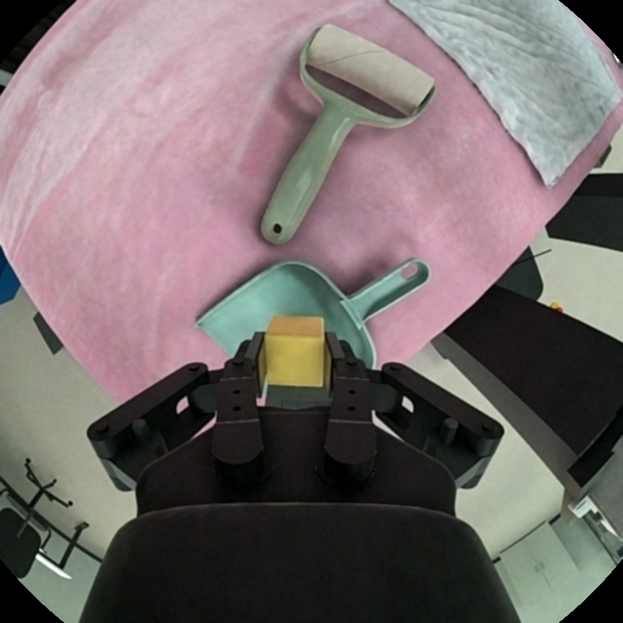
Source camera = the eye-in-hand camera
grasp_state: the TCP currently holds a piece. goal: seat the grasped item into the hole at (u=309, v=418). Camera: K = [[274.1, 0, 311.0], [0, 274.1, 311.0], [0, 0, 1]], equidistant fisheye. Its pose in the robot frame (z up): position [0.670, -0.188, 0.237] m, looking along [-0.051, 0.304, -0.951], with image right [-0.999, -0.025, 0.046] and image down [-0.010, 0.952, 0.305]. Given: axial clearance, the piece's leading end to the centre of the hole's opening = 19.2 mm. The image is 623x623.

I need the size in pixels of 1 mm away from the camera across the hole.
1.1
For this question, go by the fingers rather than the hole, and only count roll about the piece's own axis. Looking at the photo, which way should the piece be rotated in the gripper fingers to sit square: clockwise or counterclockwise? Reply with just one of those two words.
counterclockwise
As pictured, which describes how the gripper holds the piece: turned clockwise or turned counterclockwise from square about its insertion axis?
It's held turned clockwise from square.
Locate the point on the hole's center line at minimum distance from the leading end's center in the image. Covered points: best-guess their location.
[309, 391]
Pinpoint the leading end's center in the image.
[296, 372]
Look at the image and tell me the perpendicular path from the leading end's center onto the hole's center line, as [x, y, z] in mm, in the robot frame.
[-7.2, 0.0, 21.1]
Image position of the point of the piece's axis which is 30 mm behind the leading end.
[296, 327]
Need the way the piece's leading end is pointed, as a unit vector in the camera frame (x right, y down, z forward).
[-0.02, 0.95, 0.30]
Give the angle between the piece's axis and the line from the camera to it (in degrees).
60°
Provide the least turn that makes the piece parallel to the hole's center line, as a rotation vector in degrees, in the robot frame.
[0, 0, 0]
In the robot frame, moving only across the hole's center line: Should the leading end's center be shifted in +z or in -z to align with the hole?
+z
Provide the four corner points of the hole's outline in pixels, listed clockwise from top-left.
[280, 400], [334, 400], [342, 437], [278, 438]
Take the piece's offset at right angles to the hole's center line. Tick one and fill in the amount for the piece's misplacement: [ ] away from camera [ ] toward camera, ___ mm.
Away from camera, 20.9 mm
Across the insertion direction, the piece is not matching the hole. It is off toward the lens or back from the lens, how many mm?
Back from the lens, 20.9 mm.
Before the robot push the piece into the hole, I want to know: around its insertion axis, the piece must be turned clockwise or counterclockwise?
Counterclockwise
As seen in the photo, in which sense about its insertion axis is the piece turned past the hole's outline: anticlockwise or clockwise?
clockwise
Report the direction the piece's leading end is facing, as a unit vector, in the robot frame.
[-0.01, 1.00, 0.00]
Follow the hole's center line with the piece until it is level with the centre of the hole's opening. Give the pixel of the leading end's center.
[296, 397]
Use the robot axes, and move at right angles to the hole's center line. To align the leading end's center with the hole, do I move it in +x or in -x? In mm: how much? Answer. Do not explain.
-x, 7.2 mm
